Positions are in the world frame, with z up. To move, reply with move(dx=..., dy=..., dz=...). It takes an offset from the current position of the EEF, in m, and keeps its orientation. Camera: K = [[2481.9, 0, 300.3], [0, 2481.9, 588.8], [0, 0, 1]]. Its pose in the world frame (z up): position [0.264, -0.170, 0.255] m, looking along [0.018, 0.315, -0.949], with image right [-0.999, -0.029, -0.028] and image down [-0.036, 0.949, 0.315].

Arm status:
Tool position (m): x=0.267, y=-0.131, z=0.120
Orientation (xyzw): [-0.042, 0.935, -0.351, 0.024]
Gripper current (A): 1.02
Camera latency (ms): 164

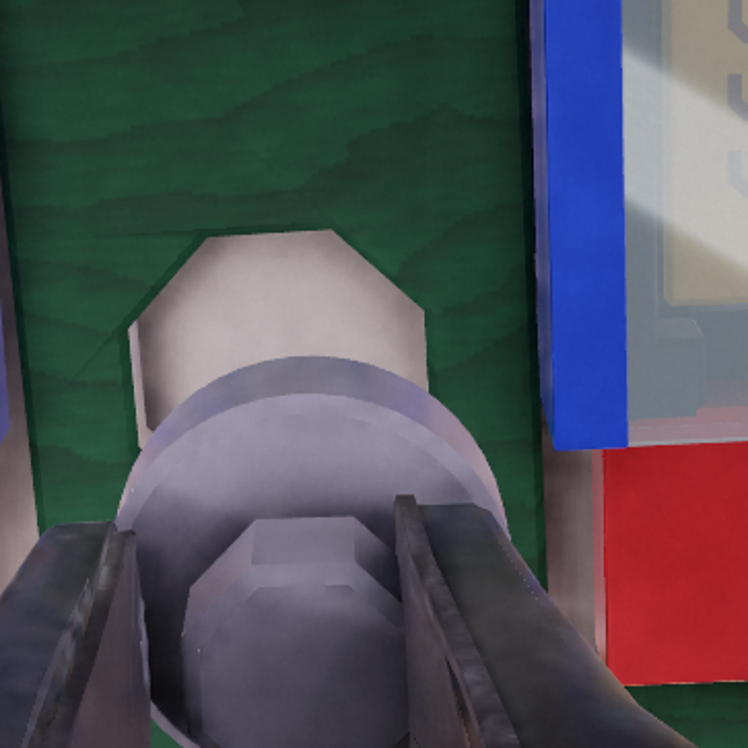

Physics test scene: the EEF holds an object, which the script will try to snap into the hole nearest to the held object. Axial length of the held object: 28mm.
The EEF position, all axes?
x=0.267, y=-0.131, z=0.120

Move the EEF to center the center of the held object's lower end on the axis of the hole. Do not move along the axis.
move(dx=0.005, dy=0.008, dz=0.000)
